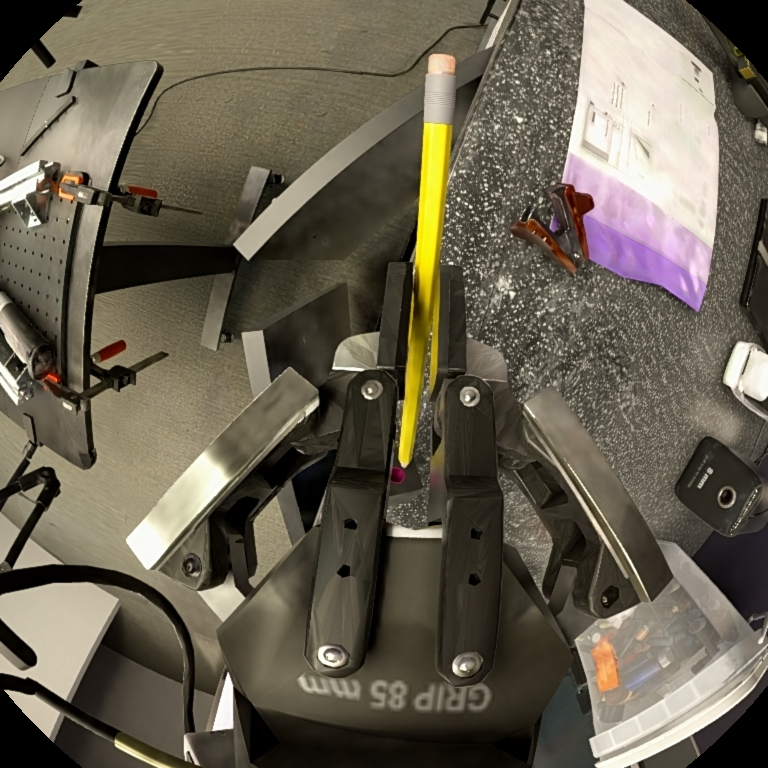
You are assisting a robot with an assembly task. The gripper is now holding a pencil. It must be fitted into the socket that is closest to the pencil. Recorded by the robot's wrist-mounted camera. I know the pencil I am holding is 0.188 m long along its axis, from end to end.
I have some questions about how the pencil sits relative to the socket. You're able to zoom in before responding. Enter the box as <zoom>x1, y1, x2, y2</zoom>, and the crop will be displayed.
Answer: <zoom>330, 420, 430, 520</zoom>
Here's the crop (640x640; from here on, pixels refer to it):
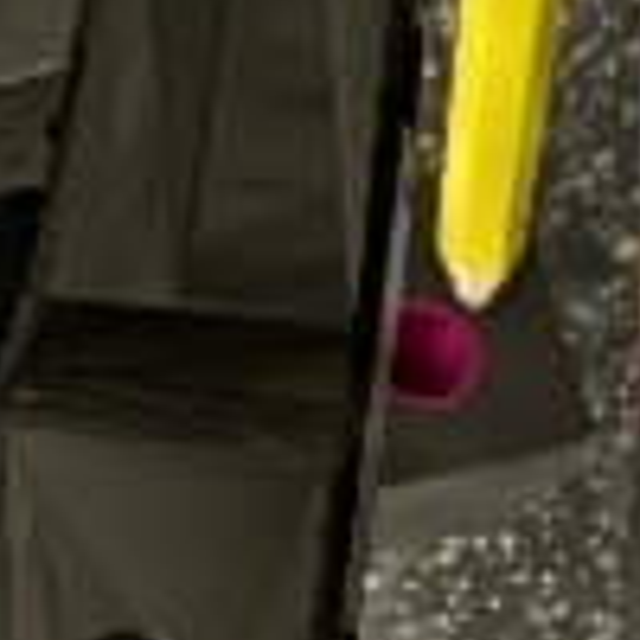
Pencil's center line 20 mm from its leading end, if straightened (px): (537, 224)
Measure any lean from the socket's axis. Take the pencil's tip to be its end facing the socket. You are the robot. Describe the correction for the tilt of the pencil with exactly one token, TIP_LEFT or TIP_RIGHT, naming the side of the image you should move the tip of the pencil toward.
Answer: TIP_LEFT
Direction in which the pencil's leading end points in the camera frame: [-0.02, 0.68, 0.73]
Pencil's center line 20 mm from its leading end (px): (486, 197)
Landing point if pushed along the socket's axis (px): (454, 336)
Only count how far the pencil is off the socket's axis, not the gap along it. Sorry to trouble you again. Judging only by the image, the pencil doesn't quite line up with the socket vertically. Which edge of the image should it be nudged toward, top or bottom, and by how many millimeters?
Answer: Bottom, 2.0 mm
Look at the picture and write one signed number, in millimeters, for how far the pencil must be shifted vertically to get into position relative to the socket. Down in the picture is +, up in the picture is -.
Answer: +2.0 mm
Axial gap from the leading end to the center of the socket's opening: 5.9 mm
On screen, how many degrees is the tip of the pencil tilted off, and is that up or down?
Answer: 6.6°, down
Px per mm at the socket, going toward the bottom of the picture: 10.0
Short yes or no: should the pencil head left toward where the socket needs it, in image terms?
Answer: Yes
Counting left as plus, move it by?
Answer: 3.0 mm
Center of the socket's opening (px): (423, 354)
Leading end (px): (471, 313)
